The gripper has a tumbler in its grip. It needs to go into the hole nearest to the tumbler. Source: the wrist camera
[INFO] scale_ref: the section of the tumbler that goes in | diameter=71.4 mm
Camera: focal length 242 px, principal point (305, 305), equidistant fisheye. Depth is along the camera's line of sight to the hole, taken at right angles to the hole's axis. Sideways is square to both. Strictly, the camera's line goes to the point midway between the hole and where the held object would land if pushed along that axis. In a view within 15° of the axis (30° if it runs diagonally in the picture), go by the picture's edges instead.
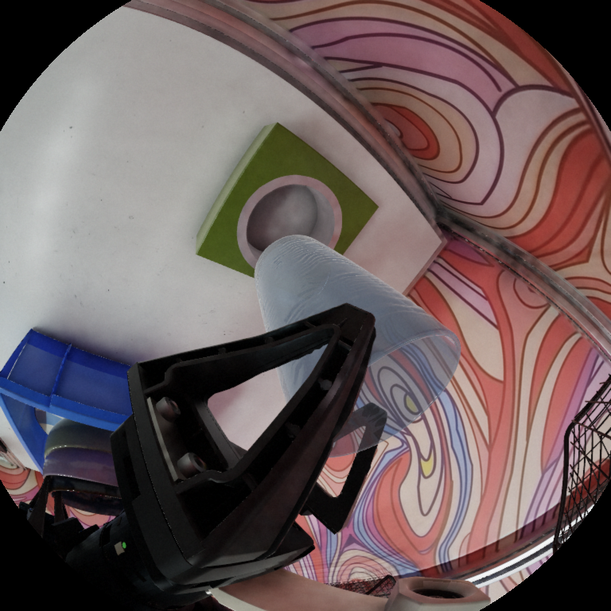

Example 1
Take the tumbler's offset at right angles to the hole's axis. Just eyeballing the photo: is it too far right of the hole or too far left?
It's too far left.
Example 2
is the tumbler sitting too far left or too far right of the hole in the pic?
too far left
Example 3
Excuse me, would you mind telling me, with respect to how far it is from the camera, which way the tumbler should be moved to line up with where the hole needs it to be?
Nearer the camera
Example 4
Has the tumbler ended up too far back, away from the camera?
Yes
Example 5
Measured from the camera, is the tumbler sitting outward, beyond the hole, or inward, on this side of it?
Outward
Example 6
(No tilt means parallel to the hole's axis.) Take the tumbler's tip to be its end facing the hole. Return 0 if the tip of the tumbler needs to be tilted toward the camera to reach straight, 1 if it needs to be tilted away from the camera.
0
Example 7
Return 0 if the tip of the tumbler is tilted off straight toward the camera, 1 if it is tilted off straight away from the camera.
1
